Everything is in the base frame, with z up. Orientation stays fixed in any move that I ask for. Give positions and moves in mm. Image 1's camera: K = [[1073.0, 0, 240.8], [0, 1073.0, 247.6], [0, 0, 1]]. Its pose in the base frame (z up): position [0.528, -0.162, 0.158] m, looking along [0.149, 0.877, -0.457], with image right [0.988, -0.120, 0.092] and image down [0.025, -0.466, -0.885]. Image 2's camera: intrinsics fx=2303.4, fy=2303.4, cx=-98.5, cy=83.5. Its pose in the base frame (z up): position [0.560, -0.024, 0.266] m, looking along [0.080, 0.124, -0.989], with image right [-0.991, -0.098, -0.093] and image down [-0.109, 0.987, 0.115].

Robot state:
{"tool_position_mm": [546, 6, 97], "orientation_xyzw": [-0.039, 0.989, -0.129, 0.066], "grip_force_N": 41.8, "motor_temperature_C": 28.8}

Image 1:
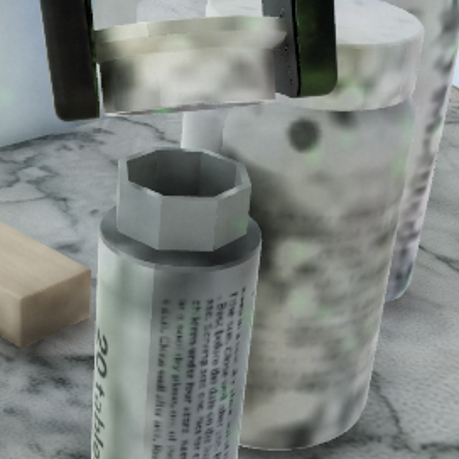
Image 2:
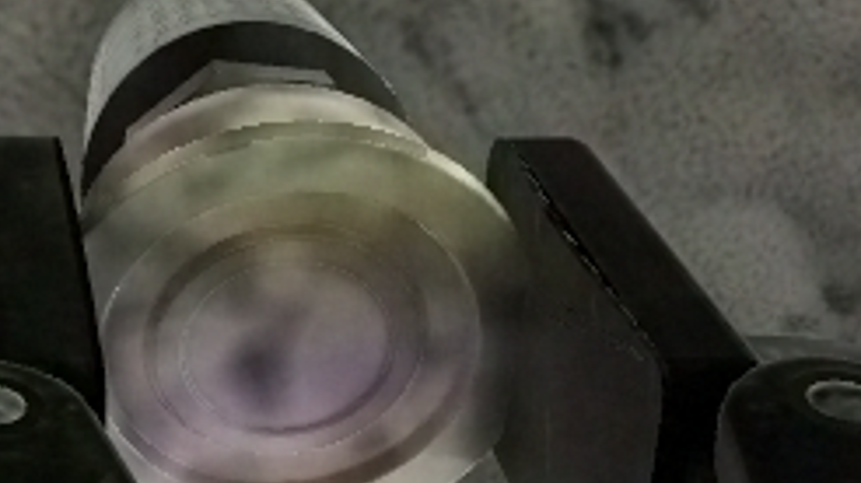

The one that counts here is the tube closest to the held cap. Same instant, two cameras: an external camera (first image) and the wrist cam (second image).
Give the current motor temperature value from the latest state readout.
28.8 C
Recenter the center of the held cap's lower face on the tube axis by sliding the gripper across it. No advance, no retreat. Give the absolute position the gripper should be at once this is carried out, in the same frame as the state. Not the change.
[546, 5, 97]
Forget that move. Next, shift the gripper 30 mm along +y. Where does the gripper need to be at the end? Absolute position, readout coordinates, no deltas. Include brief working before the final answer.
Now at [546, 6, 97]
Move by [0, 30, 0]
x: 546 + 0 = 546
y: 6 + 30 = 36
z: 97 + 0 = 97
So: [546, 36, 97]
